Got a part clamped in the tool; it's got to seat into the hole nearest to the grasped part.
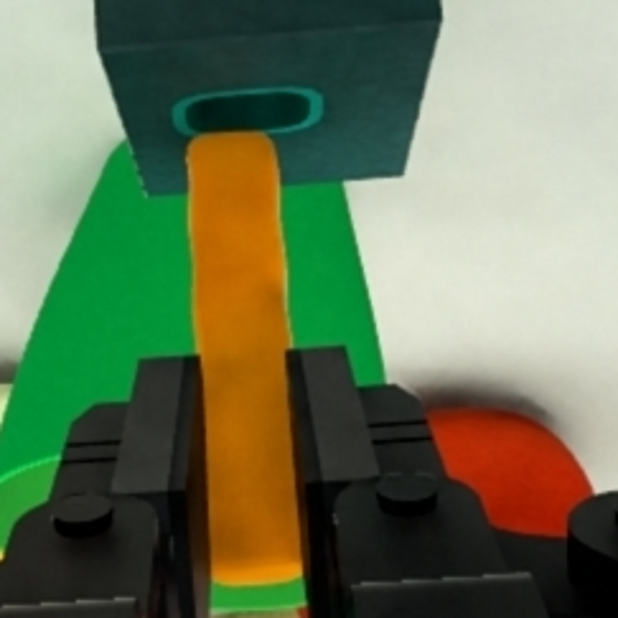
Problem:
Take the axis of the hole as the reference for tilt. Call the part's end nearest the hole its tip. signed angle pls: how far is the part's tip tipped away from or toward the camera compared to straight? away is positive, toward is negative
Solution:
+13°

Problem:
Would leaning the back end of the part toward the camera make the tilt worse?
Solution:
Yes

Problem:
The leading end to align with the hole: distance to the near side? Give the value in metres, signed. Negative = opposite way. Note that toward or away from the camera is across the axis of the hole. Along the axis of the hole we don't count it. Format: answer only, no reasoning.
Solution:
+0.0048

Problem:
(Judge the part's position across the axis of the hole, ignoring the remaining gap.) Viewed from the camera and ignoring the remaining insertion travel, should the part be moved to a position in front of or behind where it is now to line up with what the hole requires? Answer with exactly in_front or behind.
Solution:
in_front
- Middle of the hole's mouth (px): [247, 113]
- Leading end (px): [230, 146]
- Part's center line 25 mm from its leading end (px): [241, 325]
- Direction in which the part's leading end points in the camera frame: [-0.06, -0.88, 0.48]
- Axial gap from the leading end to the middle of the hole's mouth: 0.0025 m
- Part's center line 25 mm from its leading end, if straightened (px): [245, 339]
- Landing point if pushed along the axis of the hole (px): [229, 128]
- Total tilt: 13 deg
